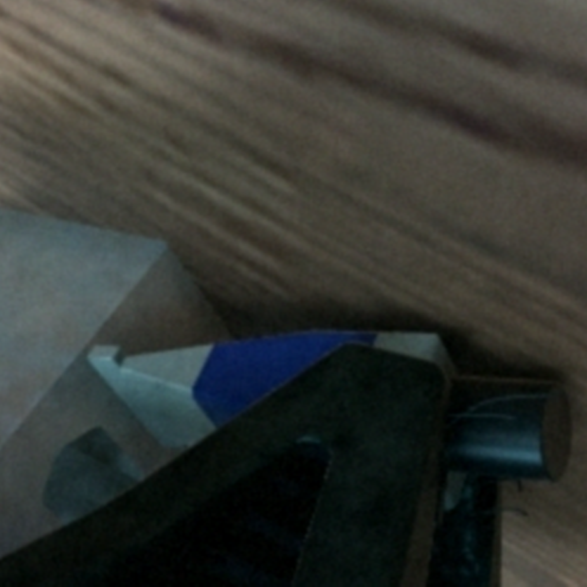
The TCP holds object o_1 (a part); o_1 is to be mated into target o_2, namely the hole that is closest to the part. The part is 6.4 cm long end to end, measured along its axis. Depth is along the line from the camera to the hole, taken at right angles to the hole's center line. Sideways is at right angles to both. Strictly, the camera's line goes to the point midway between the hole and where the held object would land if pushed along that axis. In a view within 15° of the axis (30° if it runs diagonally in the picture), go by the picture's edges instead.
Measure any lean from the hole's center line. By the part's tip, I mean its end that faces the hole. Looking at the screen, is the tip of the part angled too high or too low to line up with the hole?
Too low
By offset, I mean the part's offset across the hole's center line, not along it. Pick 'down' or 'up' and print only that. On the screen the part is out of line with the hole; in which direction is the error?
up
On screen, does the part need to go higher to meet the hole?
No
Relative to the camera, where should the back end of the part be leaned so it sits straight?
Toward the camera
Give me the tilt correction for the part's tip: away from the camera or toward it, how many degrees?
Away from the camera, 4°
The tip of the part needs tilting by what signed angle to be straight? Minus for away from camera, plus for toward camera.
-4°
